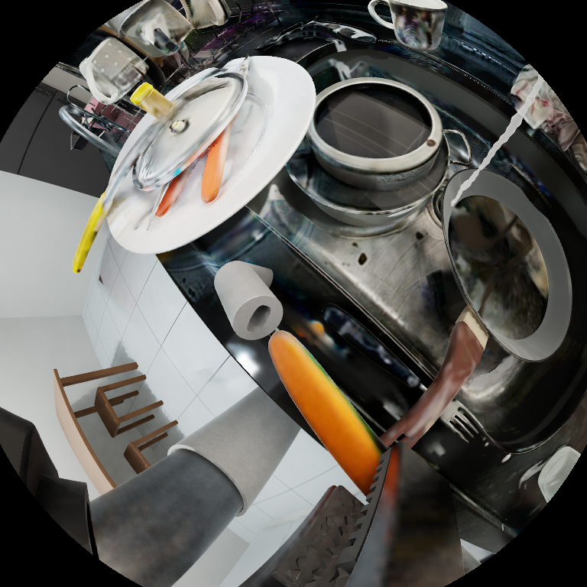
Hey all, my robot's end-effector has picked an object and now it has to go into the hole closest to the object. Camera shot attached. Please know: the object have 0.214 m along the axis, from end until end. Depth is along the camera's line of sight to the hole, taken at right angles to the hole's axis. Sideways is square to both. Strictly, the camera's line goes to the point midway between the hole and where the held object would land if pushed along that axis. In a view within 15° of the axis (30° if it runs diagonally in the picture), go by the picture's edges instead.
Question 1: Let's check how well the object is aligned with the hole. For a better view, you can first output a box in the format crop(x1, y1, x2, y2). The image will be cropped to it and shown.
crop(190, 220, 420, 450)
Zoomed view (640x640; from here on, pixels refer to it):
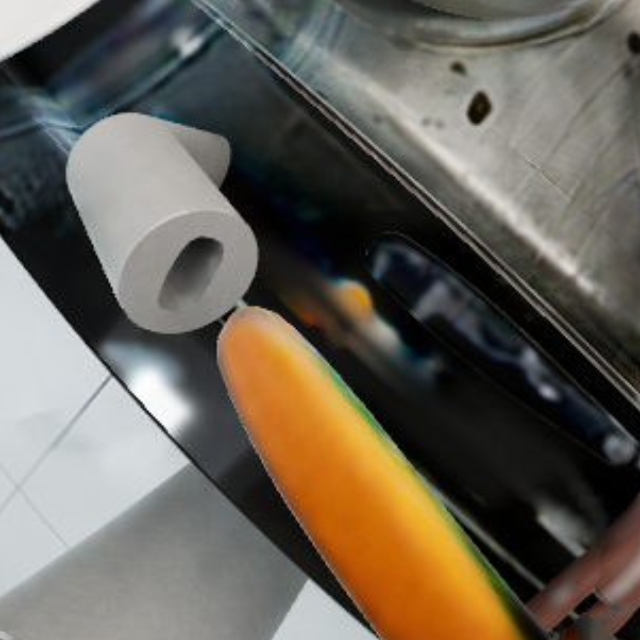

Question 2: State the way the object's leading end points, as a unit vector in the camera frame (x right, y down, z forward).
[-0.47, -0.49, 0.74]

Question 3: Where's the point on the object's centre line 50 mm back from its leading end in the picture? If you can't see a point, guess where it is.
(415, 575)

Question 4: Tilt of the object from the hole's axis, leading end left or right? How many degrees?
right, 0.3 deg

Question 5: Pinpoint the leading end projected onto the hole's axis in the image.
(239, 350)

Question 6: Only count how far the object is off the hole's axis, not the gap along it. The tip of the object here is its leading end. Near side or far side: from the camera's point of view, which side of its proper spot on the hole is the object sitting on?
Near side

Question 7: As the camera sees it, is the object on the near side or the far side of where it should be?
the near side

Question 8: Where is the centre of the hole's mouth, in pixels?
(190, 275)

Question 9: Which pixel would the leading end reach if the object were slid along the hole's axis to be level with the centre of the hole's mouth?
(187, 251)

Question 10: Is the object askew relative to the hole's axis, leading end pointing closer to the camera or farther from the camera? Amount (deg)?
farther, 0.7 deg

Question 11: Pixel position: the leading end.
(237, 325)
